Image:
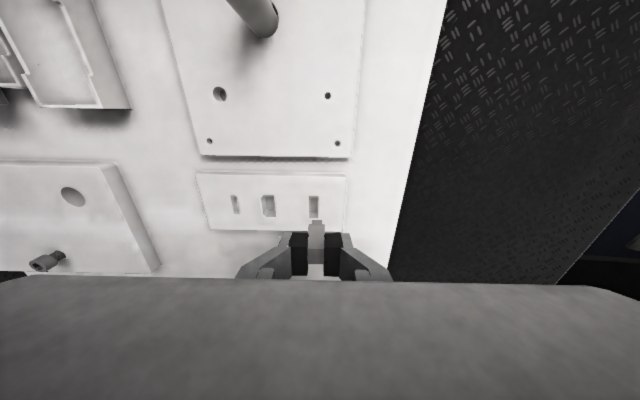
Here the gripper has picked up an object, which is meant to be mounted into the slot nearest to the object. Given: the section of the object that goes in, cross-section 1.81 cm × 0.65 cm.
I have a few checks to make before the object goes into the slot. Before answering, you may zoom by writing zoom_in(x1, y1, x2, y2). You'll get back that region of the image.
zoom_in(260, 180, 380, 300)
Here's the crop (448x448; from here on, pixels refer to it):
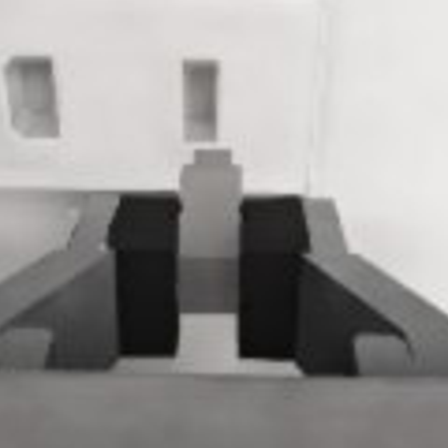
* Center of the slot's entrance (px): (200, 102)
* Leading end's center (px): (212, 196)
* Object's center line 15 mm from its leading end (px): (210, 244)
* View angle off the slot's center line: 28°
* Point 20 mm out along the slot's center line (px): (195, 150)
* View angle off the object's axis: 29°
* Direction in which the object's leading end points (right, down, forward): [0.01, -0.33, 0.94]
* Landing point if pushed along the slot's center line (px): (216, 103)
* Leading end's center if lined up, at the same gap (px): (191, 195)
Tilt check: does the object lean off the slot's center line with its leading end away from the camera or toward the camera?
Away
